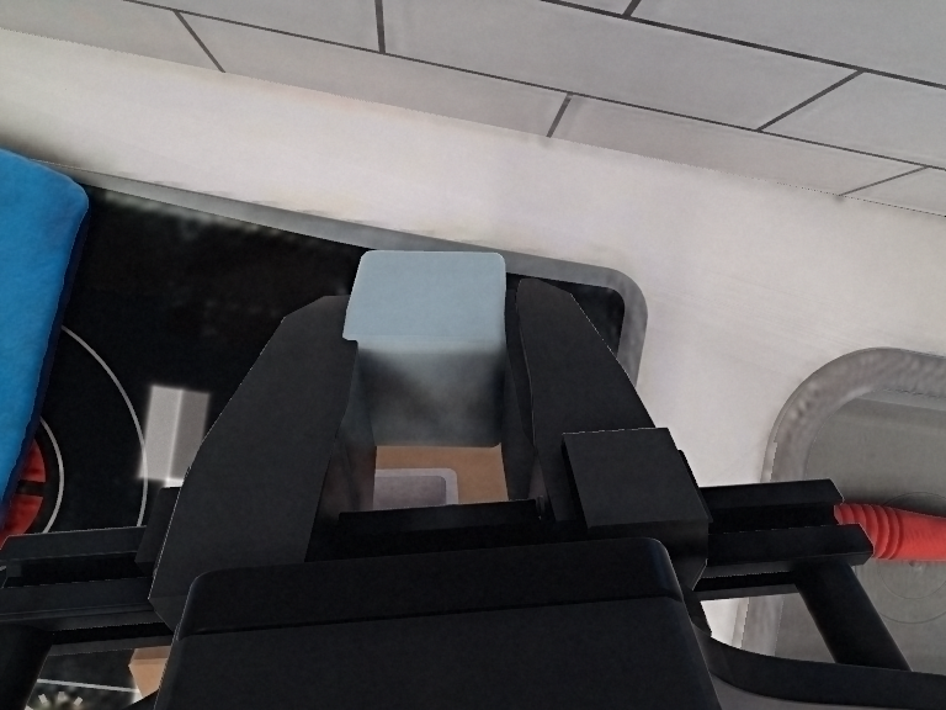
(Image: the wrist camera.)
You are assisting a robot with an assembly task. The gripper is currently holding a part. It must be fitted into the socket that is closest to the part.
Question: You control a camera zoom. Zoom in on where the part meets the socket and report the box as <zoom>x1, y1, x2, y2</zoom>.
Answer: <zoom>170, 210, 610, 650</zoom>
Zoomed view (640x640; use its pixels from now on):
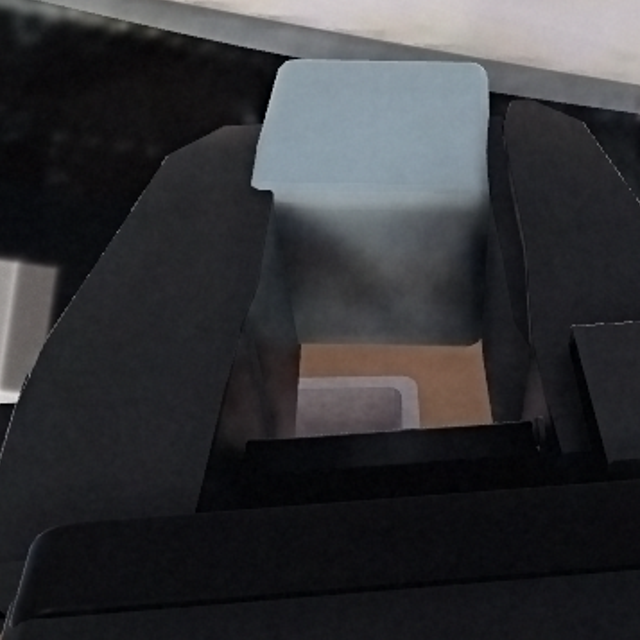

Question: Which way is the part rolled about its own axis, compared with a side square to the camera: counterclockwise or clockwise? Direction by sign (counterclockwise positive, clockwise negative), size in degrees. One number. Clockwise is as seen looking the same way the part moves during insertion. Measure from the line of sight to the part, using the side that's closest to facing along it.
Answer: -7

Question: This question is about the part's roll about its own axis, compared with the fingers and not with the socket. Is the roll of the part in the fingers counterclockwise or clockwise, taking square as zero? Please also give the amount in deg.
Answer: Clockwise, 6°

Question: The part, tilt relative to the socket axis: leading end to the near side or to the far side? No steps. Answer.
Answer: Far side

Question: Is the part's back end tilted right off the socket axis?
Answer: No

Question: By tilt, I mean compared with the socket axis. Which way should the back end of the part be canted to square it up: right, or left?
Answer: It should be canted right.

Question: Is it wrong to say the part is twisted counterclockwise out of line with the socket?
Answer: Yes
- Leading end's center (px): (384, 273)
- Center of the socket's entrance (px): (306, 455)
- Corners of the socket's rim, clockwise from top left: (220, 390), (401, 386), (409, 533), (190, 541)
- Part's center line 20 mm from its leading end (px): (376, 150)
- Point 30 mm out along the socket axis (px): (297, 286)
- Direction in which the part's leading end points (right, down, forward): [0.00, 0.72, 0.69]
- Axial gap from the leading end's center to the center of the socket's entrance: 31.4 mm
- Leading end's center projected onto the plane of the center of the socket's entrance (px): (382, 451)
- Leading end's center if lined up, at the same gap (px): (297, 276)
